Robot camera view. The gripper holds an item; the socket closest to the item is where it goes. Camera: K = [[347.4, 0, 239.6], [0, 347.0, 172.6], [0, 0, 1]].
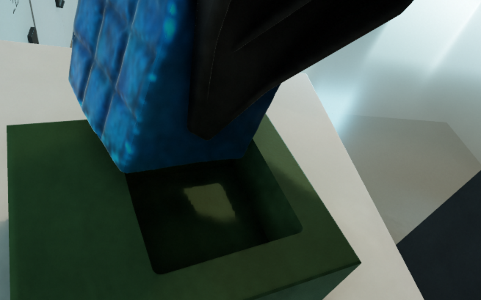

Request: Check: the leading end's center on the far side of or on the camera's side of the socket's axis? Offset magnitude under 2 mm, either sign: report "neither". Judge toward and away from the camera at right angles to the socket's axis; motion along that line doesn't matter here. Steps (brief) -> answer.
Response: Leading end at (157, 122), socket at (208, 184)
Gap along the axis ≈ 10.9 mm
Pushed straight in, it lands at (155, 140)
Its miss has a component of 34.5 px away from the camera
Scale that way ≈ 1.68 px/mm
Offset = 34.5 / 1.68 = 20.5 mm
Answer: Far side
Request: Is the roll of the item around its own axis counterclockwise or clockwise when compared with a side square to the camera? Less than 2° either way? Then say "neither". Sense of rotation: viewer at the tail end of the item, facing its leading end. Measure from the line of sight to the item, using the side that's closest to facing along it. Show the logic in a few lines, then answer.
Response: Across its leading end, its midline runs from (87, 121) to (210, 122)
Square to the camera, that would run from (87, 97) to (220, 144)
So it's rolled about 35° counterclockwise
Answer: Counterclockwise
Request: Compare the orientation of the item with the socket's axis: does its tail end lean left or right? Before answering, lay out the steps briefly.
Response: Leading end at (157, 122)
30 mm back along its center line: (179, 57)
If it were straight, that would be at (162, 60)
The difference has a component of 14.5 px right
At about 2.75 px/mm, that's 14.5 / 2.75 = 5.3 mm
Its tail end leans asin(5.3 / 30) = 10° that way, so its leading end points left
Answer: Right
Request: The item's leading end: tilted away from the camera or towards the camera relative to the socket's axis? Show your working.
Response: If it were straight, the item would be seen about 49° from end-on
It's seen about 61° from end-on
Its tail end leans 61 - 49 = 12° away from the camera, so its leading end points towards the camera
Answer: Towards
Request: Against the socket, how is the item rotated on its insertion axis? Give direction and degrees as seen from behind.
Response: Anticlockwise 10°
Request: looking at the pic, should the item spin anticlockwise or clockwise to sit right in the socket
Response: clockwise
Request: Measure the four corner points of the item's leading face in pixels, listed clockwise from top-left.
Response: (62, 78), (180, 89), (245, 162), (118, 174)
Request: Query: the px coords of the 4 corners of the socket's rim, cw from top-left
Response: (114, 137), (244, 124), (307, 234), (151, 276)
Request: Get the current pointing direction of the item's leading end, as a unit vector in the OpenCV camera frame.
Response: [-0.40, 0.75, 0.52]
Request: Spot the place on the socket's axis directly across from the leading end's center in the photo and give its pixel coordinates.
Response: (213, 167)
